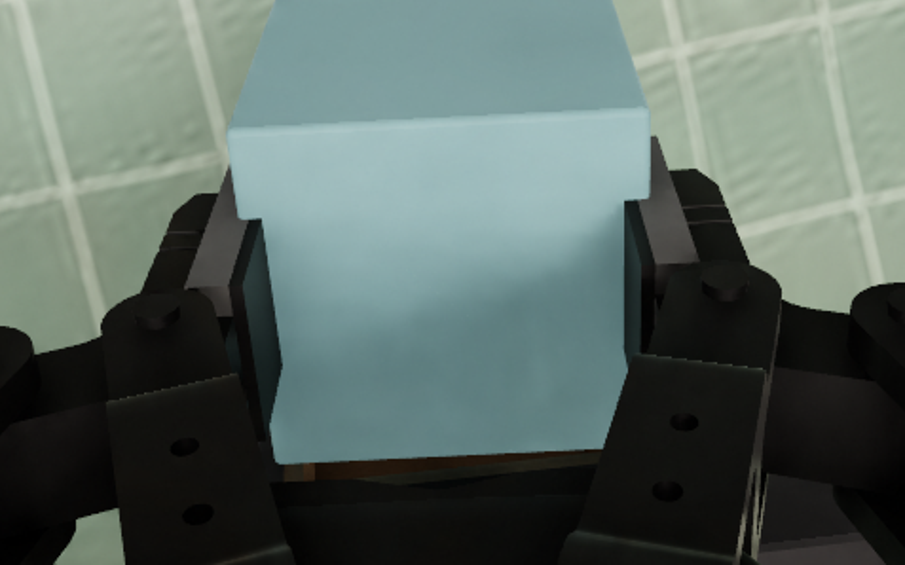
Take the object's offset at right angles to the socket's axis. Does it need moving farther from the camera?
Yes.
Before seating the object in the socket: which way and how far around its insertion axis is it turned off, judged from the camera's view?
clockwise 7°
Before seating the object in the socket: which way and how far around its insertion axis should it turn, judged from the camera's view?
counterclockwise 7°
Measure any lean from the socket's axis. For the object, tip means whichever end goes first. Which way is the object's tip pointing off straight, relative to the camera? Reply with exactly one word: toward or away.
away
